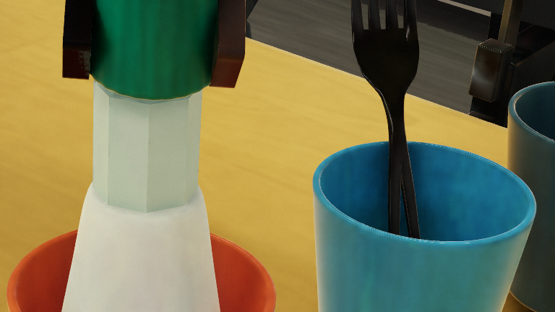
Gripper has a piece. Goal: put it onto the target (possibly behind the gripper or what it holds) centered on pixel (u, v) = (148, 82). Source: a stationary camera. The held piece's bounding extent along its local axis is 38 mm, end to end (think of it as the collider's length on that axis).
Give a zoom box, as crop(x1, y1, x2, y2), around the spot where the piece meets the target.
crop(10, 0, 240, 230)
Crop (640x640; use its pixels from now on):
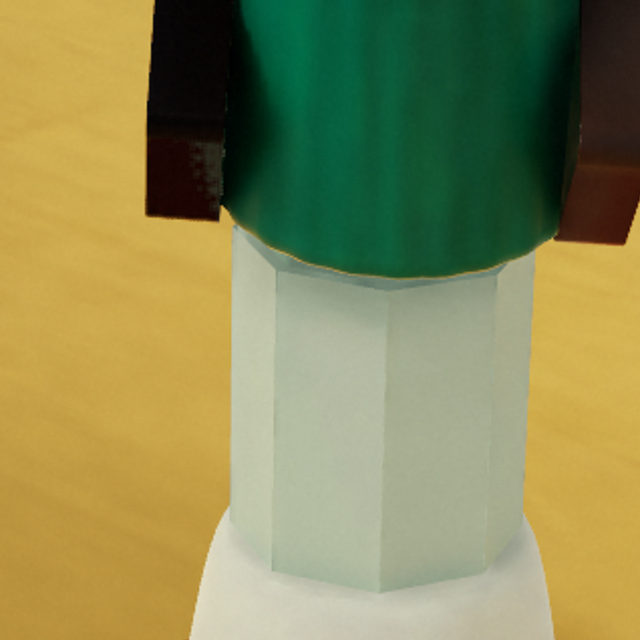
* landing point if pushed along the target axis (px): x=393, y=252
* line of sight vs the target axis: 67.2 deg
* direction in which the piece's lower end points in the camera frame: [-0.10, 0.83, 0.55]

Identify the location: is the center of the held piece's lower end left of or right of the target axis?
right

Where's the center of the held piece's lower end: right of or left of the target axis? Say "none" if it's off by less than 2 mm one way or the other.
none

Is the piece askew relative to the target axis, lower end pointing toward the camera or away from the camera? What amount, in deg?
7.5 deg away

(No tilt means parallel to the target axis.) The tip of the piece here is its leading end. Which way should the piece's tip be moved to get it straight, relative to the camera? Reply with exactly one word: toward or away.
toward
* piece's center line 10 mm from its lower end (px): x=400, y=99
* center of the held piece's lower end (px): x=395, y=192
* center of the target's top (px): x=385, y=229

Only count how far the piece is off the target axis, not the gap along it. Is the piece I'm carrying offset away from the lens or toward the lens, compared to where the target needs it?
It's offset toward the lens.
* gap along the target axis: 6.1 mm
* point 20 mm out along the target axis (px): x=391, y=34
